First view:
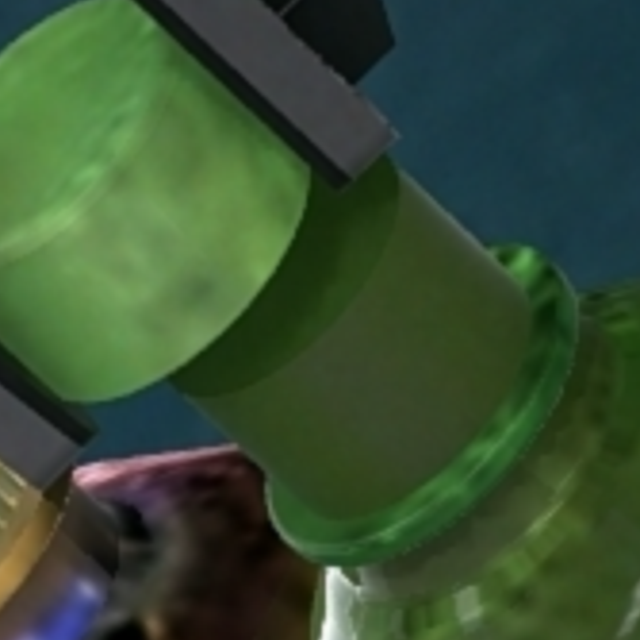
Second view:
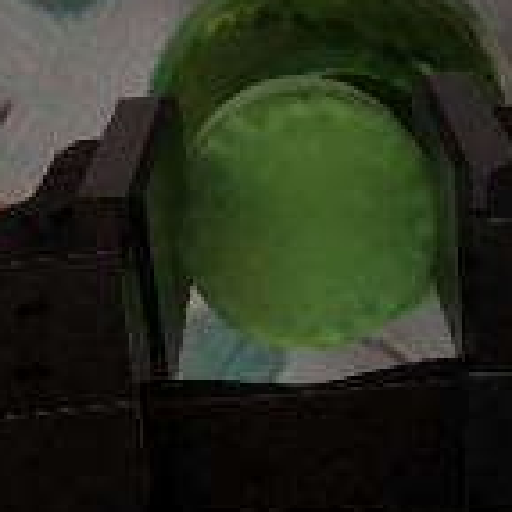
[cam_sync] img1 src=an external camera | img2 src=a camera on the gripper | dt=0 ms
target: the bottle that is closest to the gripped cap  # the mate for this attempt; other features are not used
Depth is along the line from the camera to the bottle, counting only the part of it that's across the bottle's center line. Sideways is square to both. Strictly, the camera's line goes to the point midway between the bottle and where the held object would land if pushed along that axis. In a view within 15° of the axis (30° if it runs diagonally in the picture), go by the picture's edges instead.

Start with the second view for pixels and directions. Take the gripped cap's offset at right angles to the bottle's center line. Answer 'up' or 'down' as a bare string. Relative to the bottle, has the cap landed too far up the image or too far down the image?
down

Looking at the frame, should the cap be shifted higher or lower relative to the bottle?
Higher

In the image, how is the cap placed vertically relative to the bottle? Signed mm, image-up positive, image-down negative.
-1.5 mm

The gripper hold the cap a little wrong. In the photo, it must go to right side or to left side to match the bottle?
Right side

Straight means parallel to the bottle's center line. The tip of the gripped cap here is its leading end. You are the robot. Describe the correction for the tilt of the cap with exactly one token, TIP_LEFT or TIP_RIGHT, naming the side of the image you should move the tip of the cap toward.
TIP_RIGHT
